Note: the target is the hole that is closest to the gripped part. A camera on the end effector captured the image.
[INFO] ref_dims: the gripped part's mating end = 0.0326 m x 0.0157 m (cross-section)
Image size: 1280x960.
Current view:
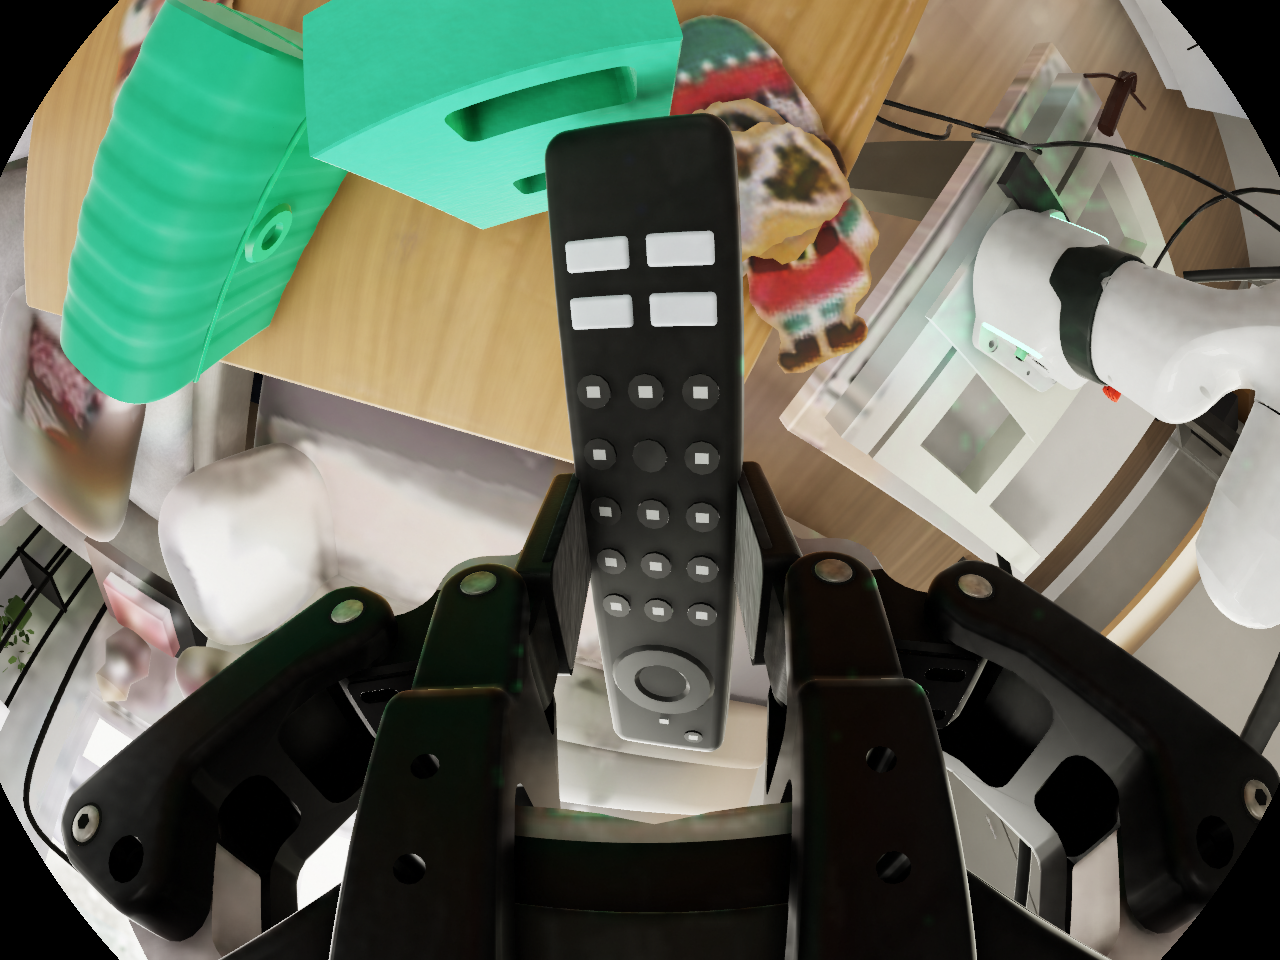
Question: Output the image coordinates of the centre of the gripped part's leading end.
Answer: (640, 126)

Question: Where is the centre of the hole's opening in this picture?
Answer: (543, 104)

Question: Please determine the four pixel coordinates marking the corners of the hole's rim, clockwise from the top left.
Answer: (438, 117), (636, 63), (636, 101), (469, 144)

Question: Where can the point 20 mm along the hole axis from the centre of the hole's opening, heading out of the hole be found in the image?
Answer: (565, 202)

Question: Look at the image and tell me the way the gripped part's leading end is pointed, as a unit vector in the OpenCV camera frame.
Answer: [-0.06, -0.91, -0.42]

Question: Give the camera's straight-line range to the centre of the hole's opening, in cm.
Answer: 9.5 cm

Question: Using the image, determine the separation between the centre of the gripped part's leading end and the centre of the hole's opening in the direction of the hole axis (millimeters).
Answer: 8 mm

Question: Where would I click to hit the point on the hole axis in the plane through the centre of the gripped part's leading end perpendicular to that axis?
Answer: (551, 141)

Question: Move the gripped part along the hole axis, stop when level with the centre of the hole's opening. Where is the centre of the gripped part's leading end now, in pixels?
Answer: (631, 90)

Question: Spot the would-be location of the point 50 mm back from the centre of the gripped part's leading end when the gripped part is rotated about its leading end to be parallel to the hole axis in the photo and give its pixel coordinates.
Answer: (696, 391)

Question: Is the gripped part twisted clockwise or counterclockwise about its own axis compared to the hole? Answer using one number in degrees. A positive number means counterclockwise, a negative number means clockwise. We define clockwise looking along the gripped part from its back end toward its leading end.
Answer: 15

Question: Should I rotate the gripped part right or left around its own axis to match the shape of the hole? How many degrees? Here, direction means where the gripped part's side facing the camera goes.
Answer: right, 15°

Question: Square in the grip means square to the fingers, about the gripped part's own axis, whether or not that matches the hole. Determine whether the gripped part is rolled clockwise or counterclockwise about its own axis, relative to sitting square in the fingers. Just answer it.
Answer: counterclockwise

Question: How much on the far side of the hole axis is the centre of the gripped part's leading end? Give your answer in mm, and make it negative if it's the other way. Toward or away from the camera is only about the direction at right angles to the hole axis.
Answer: 2

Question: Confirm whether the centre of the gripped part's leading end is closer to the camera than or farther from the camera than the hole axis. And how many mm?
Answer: farther, 2 mm

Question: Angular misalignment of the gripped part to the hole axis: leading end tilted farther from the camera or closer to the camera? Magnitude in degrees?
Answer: closer, 5°

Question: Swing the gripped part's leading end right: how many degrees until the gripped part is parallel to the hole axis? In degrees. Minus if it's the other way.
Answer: -8

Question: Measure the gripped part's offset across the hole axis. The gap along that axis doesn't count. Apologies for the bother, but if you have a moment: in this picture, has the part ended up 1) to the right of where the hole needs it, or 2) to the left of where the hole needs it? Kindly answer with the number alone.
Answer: 1

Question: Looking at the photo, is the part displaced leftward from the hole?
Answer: No
